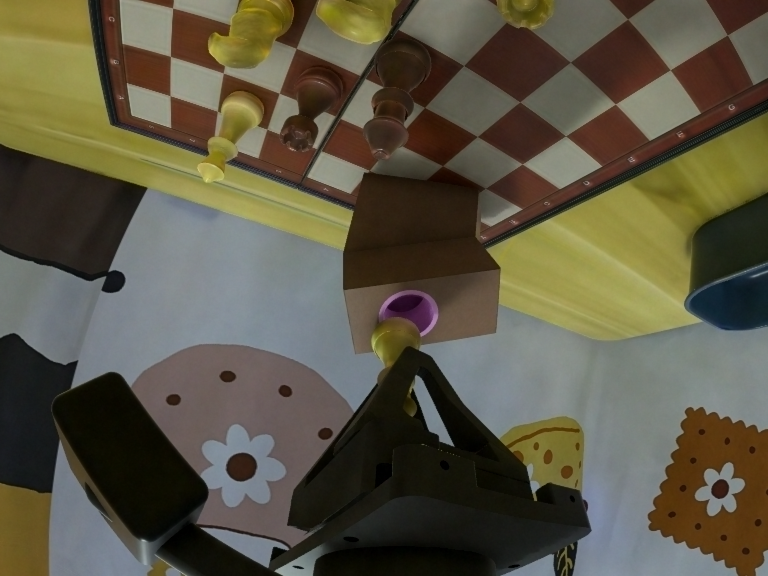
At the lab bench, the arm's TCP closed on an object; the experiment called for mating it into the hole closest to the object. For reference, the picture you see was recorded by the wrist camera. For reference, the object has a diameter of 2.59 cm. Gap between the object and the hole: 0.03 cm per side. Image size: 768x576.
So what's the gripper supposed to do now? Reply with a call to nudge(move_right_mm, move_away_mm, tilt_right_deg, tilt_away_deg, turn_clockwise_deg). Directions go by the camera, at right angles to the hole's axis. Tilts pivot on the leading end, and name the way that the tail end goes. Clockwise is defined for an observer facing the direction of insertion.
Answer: nudge(8.7, -8.0, 7, 1, 0)
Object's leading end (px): [396, 335]
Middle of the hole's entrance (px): [408, 316]
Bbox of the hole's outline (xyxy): [383, 294, 433, 336]
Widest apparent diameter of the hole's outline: 51 px
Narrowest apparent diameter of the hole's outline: 41 px
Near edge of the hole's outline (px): [404, 295]
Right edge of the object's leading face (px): [419, 331]
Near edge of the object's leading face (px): [391, 316]
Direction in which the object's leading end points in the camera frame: [0.03, -0.51, 0.86]
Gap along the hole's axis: 2.9 mm
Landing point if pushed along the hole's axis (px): [395, 332]
